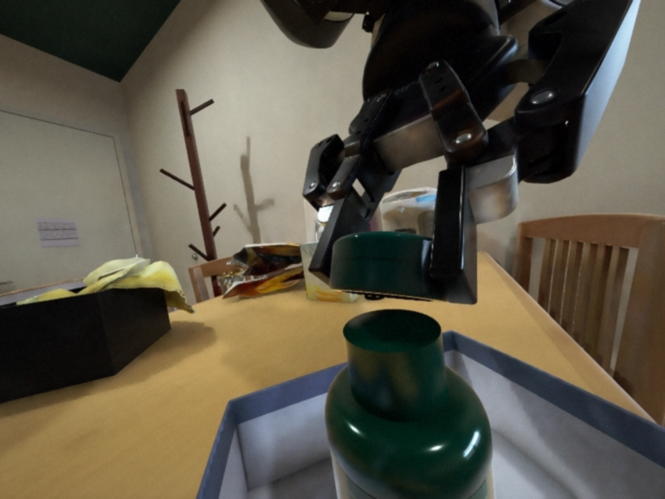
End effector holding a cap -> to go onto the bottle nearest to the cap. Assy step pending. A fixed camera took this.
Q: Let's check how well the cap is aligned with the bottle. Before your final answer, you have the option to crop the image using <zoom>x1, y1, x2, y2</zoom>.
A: <zoom>250, 210, 470, 430</zoom>
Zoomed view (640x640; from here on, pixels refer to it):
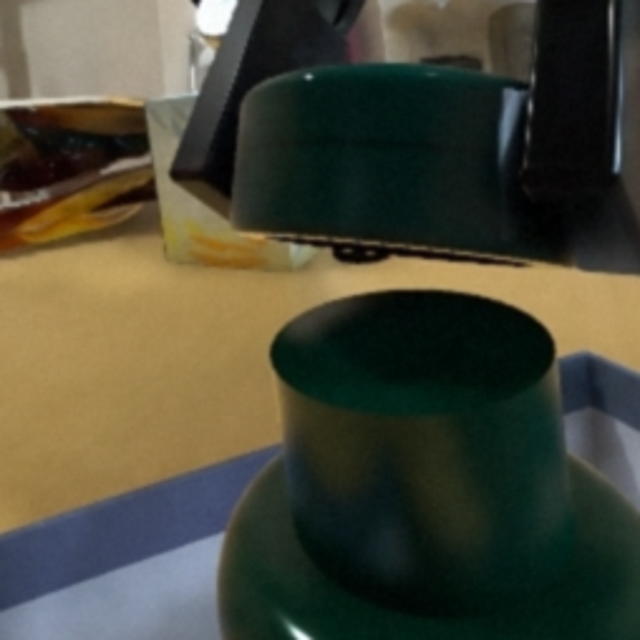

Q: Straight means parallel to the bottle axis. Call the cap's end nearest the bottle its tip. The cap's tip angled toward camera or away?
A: toward

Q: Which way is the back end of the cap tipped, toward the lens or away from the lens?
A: Away from the lens

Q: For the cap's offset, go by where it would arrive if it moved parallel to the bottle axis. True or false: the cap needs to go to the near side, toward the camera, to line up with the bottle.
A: True

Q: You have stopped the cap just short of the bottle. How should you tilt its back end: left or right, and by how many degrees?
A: Left, 10°

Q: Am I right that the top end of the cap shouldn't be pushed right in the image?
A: Yes
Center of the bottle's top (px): (404,339)
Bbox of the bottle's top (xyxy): [269, 288, 556, 416]
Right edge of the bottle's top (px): (551,332)
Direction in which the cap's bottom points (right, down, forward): [-0.11, 0.97, -0.22]
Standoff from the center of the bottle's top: 9 mm
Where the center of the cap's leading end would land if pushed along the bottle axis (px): (400,322)
